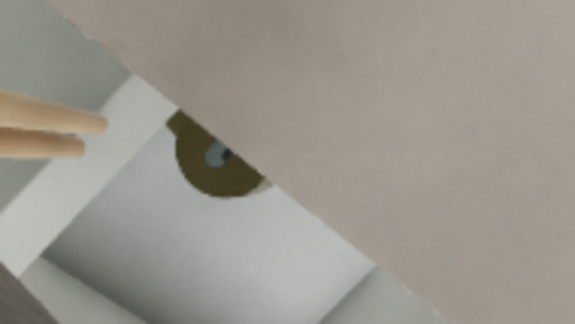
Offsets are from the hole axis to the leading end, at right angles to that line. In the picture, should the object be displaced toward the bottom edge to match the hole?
Yes
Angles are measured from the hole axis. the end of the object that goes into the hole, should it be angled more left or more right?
right
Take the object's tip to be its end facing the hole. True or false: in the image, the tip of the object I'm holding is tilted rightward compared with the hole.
False
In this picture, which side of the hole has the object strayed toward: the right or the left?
It has strayed toward the left.
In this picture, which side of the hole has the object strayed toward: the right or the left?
It has strayed toward the left.
